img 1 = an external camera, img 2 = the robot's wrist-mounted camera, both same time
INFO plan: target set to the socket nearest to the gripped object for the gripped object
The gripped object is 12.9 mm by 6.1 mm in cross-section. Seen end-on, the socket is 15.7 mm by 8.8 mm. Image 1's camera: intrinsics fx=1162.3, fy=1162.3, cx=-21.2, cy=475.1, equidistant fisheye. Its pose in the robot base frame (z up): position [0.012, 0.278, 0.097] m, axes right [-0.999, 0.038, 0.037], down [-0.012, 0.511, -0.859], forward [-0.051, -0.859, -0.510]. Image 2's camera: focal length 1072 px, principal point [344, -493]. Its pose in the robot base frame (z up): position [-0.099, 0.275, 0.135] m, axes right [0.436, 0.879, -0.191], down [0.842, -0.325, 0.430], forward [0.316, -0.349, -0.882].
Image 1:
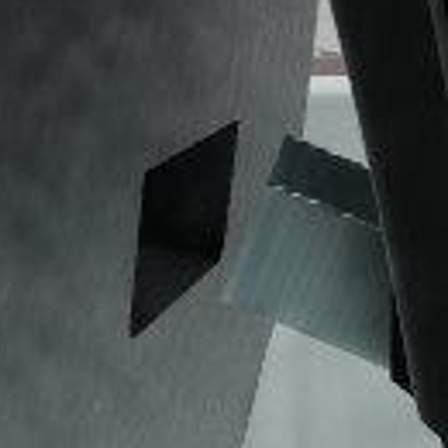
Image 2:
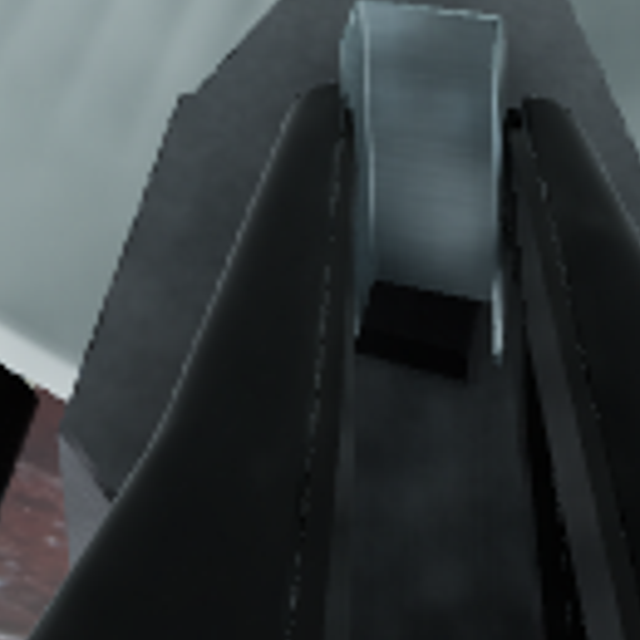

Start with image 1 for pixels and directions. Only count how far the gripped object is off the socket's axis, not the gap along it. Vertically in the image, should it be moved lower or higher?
Lower
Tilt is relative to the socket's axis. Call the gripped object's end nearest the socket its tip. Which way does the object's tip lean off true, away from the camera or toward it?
Toward
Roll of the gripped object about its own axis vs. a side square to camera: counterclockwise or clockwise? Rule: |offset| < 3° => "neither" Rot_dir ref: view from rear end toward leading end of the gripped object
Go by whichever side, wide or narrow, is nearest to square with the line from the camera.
counterclockwise
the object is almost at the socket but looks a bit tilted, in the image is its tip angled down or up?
its tip is angled up.
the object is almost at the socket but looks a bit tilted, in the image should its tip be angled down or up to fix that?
its tip should be angled down.
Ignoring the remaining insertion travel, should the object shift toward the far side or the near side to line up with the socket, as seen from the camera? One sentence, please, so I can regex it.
It should shift toward the far side.
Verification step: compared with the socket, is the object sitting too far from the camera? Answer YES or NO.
NO
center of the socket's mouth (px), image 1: [188, 221]
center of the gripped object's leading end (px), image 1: [255, 210]
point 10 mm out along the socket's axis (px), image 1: [369, 262]
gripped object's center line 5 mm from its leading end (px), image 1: [348, 249]
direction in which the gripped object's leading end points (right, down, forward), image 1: [-0.91, -0.39, 0.14]
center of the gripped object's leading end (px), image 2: [431, 317]
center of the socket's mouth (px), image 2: [398, 308]
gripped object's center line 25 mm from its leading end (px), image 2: [424, 76]
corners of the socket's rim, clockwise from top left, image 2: [326, 239], [486, 279], [478, 385], [306, 339]
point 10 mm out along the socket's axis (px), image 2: [409, 246]
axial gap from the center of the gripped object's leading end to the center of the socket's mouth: 4.3 mm
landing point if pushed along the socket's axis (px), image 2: [426, 343]
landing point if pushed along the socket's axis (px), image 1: [174, 193]
